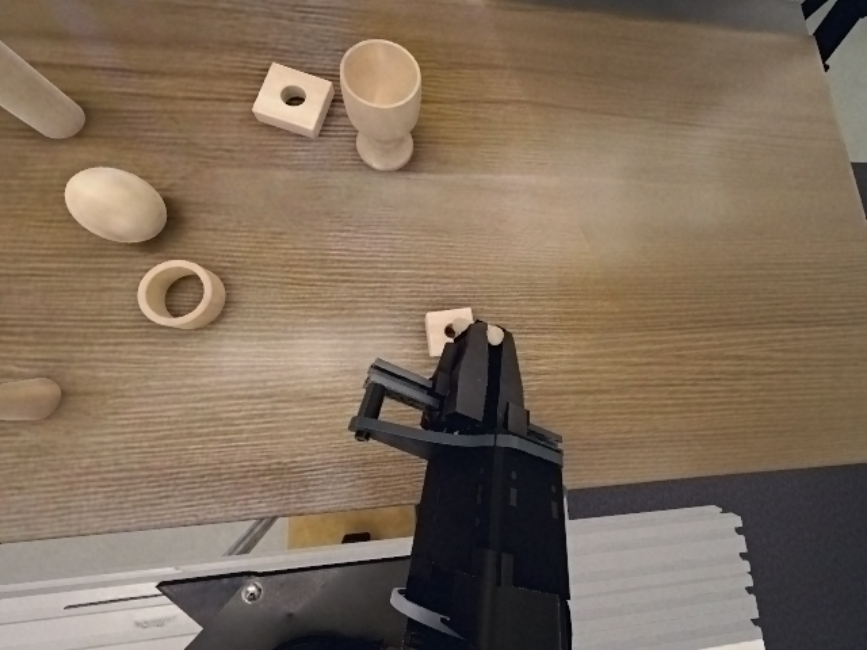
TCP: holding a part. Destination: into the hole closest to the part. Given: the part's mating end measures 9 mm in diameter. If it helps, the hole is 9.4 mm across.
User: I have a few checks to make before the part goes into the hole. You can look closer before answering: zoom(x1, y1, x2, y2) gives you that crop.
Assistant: zoom(390, 260, 530, 400)
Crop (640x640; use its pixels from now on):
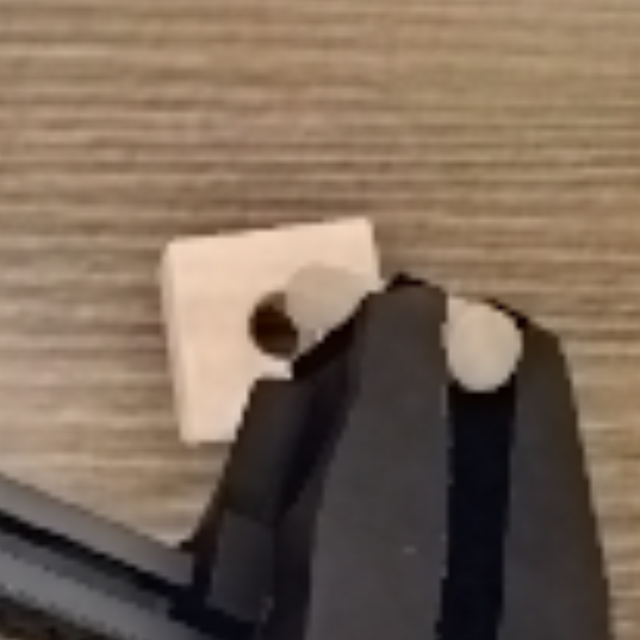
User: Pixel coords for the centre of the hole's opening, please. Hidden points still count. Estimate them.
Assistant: [284, 324]
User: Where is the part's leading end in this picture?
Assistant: [314, 295]
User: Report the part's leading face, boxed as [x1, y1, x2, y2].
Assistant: [284, 263, 344, 326]
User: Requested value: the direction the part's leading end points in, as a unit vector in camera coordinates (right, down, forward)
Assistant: [-0.28, -0.10, 0.96]
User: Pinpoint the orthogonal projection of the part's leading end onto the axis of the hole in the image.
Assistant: [290, 319]
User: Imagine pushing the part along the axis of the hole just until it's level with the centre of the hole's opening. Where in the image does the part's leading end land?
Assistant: [308, 300]
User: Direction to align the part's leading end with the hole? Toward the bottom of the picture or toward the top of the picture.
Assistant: Down
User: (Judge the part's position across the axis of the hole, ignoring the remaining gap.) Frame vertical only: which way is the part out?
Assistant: Toward the top
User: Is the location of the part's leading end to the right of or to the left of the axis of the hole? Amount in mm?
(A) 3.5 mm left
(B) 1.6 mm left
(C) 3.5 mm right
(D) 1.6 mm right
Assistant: C
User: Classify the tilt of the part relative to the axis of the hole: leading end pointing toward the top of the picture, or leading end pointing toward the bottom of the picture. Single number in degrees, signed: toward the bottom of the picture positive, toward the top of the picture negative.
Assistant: -14.7
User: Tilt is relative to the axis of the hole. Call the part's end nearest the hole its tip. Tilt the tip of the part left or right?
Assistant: Right
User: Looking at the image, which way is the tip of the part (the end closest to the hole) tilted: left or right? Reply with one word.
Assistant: left
